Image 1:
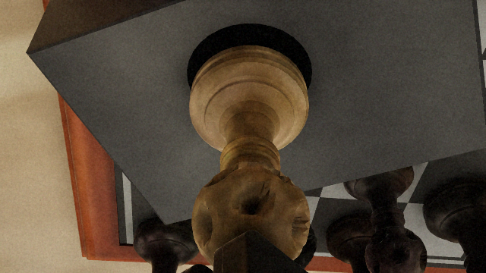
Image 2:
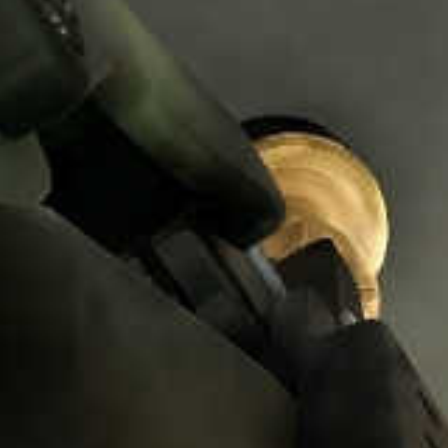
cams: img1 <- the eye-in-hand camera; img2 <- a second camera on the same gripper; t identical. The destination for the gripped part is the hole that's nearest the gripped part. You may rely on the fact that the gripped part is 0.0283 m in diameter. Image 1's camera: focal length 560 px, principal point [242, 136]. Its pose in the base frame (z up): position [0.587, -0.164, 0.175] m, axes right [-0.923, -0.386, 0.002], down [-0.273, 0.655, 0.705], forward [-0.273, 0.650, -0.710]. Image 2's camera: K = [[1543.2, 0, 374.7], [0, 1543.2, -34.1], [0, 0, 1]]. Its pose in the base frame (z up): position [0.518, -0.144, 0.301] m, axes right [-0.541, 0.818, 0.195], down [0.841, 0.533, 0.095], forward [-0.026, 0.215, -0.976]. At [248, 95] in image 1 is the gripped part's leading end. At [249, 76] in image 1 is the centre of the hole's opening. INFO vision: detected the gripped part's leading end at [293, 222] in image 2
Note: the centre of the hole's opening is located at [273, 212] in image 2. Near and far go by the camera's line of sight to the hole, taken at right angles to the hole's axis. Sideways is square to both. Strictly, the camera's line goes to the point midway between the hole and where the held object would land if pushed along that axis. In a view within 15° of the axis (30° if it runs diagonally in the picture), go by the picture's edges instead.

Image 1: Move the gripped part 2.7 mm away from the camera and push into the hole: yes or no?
No. That move goes the wrong way. Swing the gripped part's back end 8 degrees away from the camera, pivoting on its leading end. Move the gripped part 2.7 mm towards the camera. Then guide it straight in.
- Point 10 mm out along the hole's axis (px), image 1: [249, 103]
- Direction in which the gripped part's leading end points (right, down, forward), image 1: [-0.01, -0.59, 0.80]
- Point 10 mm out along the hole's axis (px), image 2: [282, 229]
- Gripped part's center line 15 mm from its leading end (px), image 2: [294, 245]
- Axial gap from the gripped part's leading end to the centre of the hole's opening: 3.9 mm
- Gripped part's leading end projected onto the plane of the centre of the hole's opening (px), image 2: [290, 215]
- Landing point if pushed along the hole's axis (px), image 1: [248, 85]
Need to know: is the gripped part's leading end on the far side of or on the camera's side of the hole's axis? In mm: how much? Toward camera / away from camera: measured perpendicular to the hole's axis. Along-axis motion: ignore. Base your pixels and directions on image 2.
Far side, 1.8 mm
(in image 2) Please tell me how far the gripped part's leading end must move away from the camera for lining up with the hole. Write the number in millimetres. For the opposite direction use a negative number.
-1.8
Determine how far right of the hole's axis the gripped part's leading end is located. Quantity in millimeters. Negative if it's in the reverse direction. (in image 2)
2.0
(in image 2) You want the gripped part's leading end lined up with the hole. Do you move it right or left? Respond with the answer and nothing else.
Left
